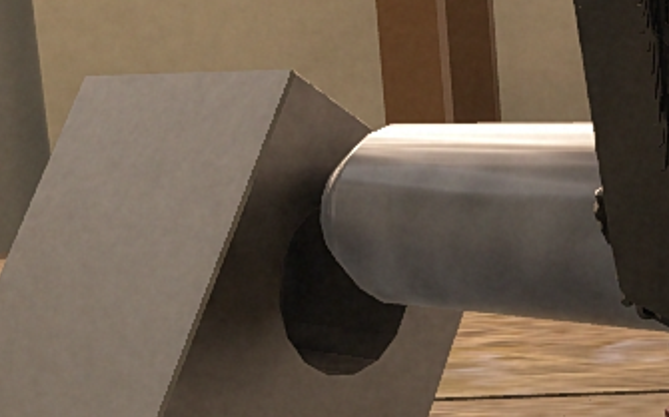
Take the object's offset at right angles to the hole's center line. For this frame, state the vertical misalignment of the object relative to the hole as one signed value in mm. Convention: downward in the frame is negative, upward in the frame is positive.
+10.3 mm
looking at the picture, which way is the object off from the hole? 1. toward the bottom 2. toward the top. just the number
2
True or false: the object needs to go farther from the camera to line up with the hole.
True
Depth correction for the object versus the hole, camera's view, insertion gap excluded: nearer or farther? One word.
farther
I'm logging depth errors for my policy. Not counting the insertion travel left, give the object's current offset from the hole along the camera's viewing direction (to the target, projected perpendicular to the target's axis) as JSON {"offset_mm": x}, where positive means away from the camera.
{"offset_mm": -2.1}
